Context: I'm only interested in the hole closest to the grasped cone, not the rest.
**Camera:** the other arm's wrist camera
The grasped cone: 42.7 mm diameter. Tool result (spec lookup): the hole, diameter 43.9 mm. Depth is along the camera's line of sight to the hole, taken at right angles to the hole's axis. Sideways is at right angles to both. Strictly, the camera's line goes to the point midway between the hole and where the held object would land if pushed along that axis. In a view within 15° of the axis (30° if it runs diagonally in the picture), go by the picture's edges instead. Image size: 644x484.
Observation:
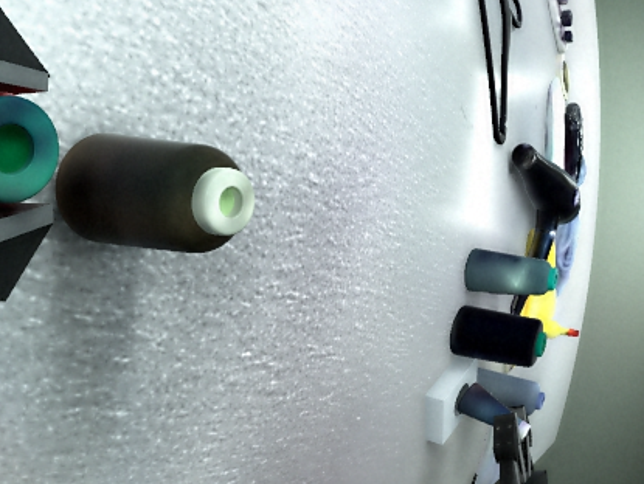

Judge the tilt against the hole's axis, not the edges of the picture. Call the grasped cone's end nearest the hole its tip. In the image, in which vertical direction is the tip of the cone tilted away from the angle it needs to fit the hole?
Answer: Up
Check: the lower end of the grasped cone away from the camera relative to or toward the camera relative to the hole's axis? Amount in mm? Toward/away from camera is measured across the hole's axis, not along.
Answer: Hard to tell from this view: somewhere between 30 mm toward and 3 mm toward. I'd look again from closer, or from another side.
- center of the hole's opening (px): (461, 399)
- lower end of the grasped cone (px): (466, 396)
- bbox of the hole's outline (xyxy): [454, 383, 469, 416]
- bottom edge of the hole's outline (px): (456, 416)
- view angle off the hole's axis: 72 deg
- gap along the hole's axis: 7 mm
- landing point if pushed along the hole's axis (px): (461, 395)
